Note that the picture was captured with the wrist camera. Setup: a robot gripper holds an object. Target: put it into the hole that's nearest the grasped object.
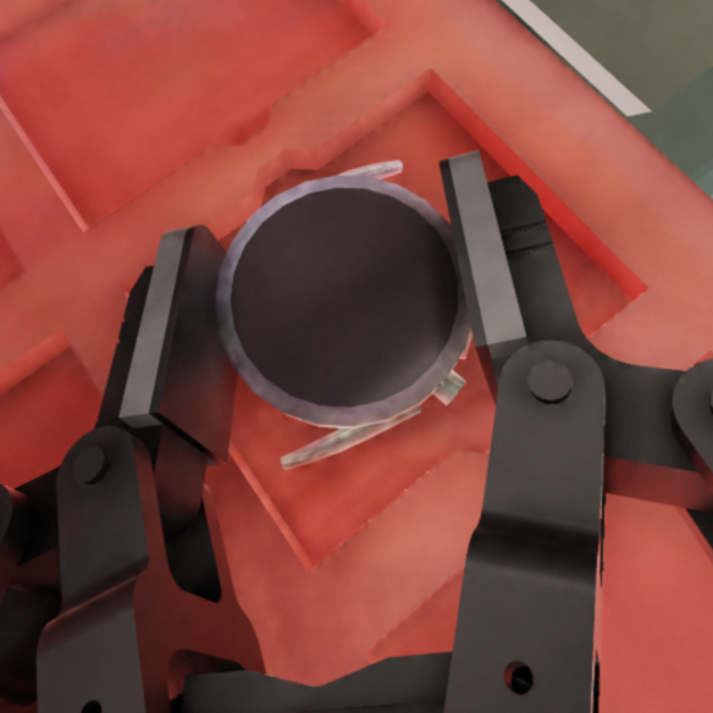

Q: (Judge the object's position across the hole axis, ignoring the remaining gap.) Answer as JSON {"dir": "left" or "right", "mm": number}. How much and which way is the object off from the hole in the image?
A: {"dir": "left", "mm": 6}
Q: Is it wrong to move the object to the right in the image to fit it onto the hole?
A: No
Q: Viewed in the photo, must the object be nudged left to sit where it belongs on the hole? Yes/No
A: No
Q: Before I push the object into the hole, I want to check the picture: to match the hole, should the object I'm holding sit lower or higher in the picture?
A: higher
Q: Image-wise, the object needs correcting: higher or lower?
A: Higher
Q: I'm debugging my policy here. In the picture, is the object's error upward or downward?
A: Downward
